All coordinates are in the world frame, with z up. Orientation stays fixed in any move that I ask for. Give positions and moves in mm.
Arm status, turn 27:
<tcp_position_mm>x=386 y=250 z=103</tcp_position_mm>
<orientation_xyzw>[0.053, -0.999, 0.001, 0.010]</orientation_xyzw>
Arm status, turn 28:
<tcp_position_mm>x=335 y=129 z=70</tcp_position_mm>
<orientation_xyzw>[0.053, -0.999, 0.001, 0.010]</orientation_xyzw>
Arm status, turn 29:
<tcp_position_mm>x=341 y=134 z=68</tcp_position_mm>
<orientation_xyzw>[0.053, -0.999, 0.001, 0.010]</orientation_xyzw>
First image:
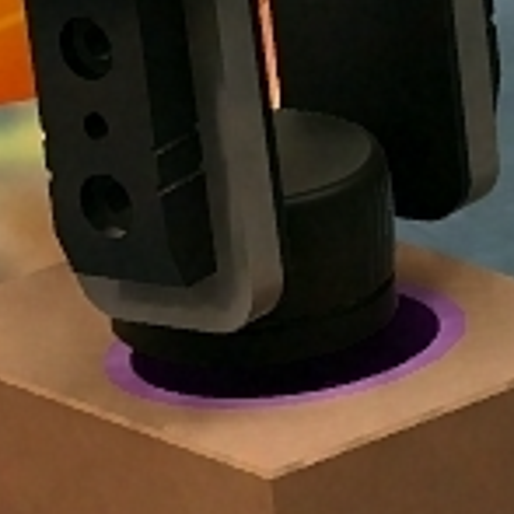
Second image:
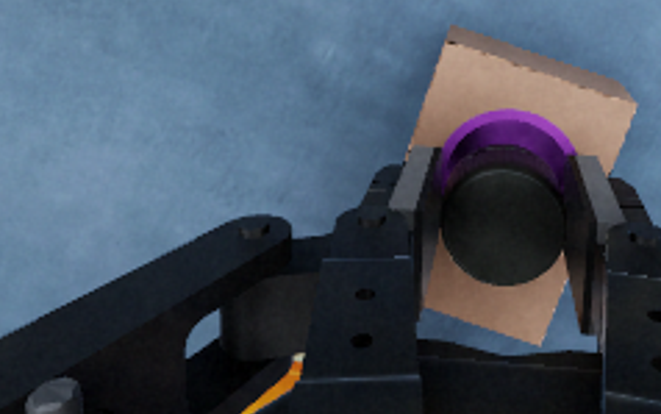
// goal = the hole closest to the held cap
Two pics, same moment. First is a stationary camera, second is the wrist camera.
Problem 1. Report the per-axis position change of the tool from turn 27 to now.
x=-45 y=-116 z=-35
